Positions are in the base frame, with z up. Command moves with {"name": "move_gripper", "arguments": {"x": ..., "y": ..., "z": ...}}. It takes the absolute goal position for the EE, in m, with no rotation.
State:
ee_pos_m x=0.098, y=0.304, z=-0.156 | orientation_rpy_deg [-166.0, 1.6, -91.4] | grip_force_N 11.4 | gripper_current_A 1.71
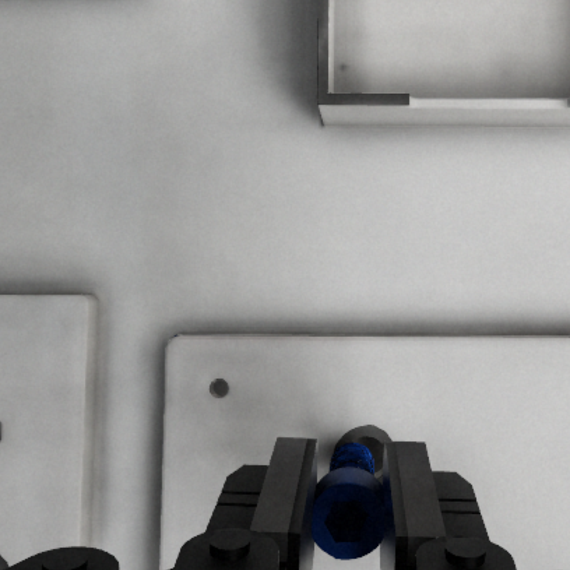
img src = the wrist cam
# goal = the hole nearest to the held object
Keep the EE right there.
{"name": "move_gripper", "arguments": {"x": 0.098, "y": 0.304, "z": -0.156}}
